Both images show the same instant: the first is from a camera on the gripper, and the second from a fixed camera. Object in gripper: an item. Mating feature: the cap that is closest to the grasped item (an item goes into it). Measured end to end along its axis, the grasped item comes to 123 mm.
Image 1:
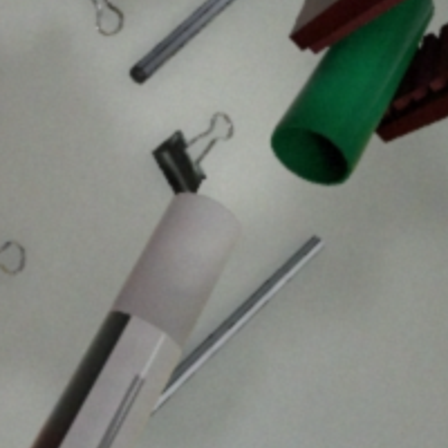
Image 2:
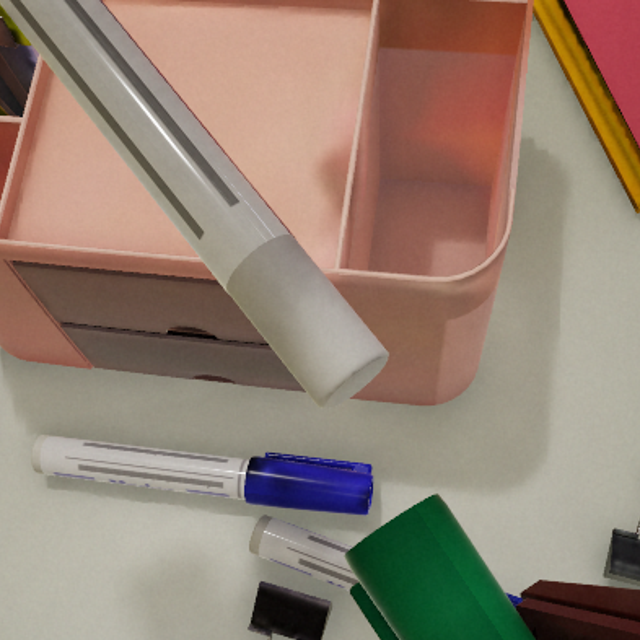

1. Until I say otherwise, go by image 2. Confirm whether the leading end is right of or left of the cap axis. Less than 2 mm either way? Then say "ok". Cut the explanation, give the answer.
Right

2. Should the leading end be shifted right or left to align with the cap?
Left
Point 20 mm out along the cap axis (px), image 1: (260, 240)
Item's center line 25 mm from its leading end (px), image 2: (257, 261)
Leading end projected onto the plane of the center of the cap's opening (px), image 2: (436, 499)
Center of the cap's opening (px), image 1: (310, 155)
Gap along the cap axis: 21.2 mm
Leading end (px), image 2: (356, 383)
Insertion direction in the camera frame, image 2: [0.54, 0.82, -0.18]
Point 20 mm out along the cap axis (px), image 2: (313, 410)
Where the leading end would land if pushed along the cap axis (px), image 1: (263, 126)
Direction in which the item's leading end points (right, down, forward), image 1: [0.46, -0.79, 0.40]

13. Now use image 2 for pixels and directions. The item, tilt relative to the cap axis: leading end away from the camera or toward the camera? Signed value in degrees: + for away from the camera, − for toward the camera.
+1

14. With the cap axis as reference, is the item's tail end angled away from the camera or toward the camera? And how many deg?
1° toward
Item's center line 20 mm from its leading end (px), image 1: (154, 312)
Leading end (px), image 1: (207, 214)

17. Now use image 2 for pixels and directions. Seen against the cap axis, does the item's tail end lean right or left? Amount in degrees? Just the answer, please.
4° left
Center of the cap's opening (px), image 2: (391, 525)

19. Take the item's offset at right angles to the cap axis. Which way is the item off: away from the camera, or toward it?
away

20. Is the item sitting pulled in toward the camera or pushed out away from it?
Pushed out away from the camera, 6.5 mm.

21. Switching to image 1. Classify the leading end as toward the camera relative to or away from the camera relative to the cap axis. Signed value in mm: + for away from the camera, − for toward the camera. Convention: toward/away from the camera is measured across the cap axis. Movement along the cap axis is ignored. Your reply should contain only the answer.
-0.5

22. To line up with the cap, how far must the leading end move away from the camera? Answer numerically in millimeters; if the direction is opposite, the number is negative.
+0.5

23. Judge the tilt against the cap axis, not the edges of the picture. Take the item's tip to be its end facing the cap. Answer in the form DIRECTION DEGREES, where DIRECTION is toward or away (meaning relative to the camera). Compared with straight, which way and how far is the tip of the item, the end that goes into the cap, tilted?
toward 2
